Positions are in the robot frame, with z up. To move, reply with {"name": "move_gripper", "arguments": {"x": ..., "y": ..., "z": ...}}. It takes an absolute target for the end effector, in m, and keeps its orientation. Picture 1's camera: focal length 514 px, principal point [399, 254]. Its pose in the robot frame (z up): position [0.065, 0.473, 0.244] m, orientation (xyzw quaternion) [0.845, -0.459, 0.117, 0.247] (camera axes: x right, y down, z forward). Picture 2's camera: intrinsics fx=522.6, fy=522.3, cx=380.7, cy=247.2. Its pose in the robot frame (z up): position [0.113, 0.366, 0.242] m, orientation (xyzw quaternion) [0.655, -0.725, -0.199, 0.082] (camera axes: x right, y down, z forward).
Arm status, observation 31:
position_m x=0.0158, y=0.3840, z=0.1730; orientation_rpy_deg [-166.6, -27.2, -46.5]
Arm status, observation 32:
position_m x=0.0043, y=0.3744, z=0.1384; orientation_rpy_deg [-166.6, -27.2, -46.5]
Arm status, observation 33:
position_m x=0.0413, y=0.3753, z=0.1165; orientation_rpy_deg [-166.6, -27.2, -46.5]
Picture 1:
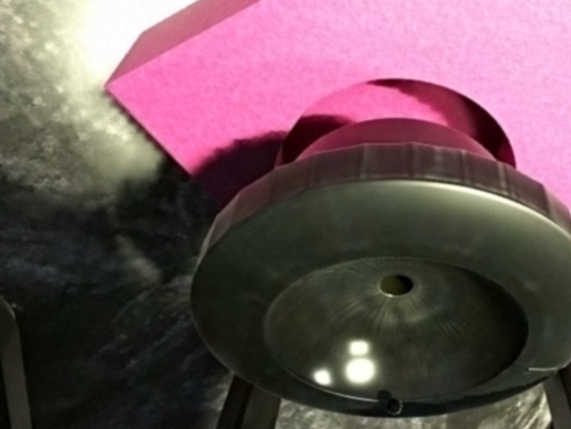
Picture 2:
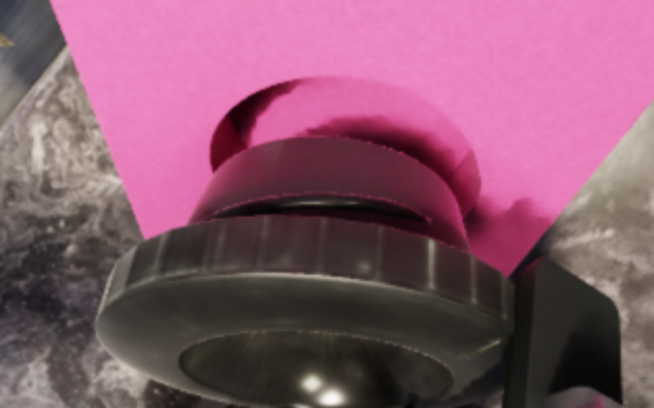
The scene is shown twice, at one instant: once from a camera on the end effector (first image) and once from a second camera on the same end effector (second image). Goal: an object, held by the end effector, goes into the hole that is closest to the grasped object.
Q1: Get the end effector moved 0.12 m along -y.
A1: {"name": "move_gripper", "arguments": {"x": 0.0413, "y": 0.2553, "z": 0.1165}}
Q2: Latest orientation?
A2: [-166.6, -27.2, -46.5]
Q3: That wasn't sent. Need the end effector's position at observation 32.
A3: x=0.0043, y=0.3744, z=0.1384
